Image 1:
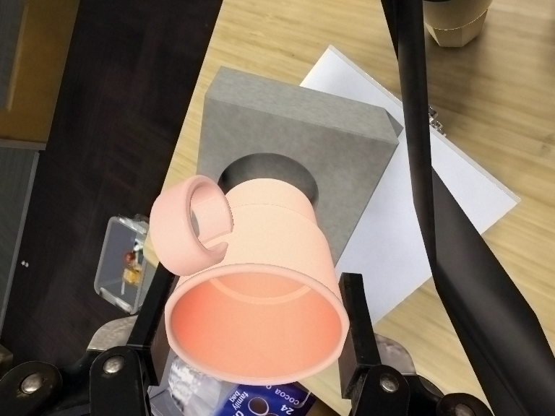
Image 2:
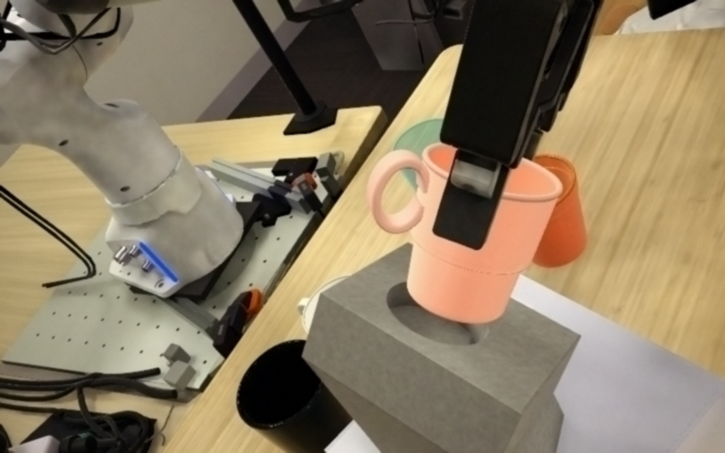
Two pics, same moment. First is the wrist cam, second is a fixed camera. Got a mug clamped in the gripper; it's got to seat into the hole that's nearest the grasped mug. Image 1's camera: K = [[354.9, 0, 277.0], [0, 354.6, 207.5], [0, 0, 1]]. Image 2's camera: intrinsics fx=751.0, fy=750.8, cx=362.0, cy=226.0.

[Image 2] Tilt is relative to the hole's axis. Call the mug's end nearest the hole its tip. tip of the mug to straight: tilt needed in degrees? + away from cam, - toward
+2°

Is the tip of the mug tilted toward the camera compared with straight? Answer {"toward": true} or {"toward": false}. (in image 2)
{"toward": true}

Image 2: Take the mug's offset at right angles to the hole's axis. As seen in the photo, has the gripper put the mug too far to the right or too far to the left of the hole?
It has put it too far to the right.

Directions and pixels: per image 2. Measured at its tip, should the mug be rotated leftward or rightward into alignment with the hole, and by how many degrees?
Leftward, 4°

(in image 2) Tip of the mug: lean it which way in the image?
Left

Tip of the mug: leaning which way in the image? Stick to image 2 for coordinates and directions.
Right
